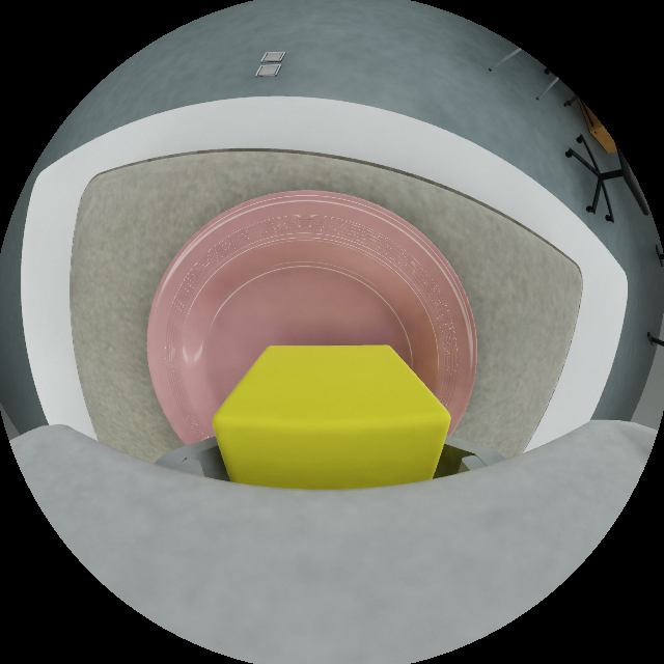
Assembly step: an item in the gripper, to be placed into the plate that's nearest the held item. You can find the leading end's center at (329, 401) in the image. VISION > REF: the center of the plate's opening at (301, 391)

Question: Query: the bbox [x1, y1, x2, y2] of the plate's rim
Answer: [149, 196, 471, 501]
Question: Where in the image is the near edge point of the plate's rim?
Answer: (322, 196)
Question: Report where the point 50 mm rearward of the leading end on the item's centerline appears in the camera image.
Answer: (331, 473)
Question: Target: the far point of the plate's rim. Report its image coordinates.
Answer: (294, 500)
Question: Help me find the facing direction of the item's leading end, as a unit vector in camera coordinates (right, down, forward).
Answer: [-0.03, -0.22, 0.97]
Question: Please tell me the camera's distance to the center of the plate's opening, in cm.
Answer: 12.3 cm
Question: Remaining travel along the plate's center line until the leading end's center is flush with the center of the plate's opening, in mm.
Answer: 3.4 mm
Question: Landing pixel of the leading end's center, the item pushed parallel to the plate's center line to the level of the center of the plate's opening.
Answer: (329, 397)
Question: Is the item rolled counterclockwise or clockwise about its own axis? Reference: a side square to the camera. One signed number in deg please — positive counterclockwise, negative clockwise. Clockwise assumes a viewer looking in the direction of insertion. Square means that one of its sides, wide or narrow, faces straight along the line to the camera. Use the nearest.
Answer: -1
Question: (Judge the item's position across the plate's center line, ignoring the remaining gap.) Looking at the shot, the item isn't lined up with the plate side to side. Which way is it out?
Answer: Right
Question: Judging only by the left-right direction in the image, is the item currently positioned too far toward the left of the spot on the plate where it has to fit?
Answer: No
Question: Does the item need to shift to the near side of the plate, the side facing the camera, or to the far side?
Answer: near
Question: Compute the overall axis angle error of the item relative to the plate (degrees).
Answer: 1 degree
